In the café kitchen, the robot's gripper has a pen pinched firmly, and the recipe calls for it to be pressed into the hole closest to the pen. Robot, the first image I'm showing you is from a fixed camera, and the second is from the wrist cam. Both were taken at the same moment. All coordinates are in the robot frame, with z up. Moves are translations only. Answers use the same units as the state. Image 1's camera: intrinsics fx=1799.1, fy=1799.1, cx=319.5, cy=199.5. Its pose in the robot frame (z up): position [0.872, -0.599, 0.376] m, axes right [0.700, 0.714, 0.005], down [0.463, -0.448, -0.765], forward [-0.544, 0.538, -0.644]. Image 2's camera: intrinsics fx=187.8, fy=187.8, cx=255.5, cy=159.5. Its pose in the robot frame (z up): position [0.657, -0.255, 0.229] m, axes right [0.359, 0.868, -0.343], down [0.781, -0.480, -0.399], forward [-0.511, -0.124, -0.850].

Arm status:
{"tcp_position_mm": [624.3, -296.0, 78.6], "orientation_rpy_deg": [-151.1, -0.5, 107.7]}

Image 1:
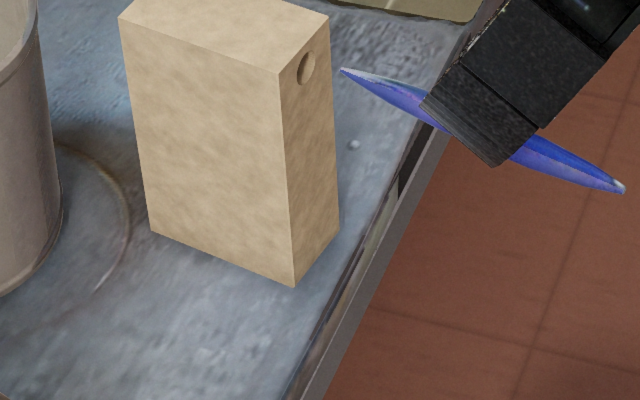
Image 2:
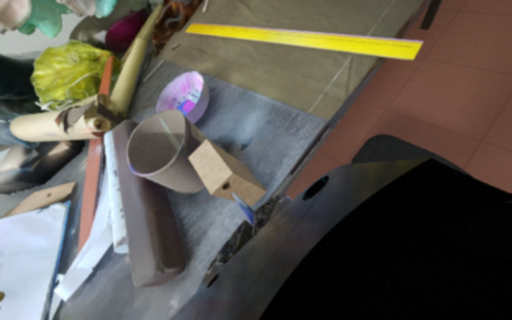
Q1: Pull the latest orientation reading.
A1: [-151.1, -0.5, 107.7]

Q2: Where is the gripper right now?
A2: [624.3, -296.0, 78.6]
